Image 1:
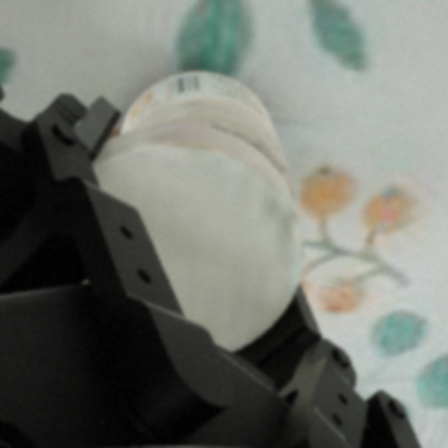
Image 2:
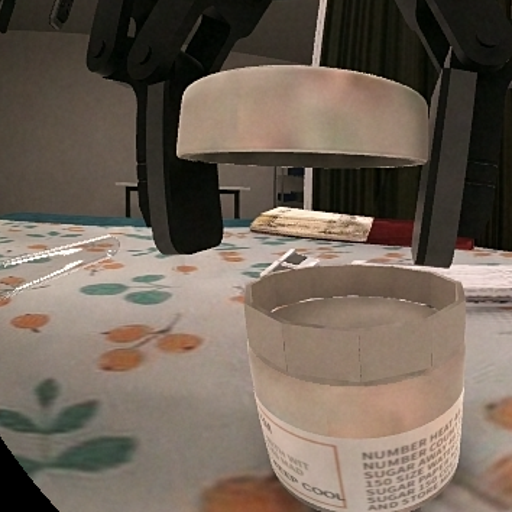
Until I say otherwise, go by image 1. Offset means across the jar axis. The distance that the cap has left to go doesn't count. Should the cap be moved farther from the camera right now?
Yes
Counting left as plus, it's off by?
7.6 mm
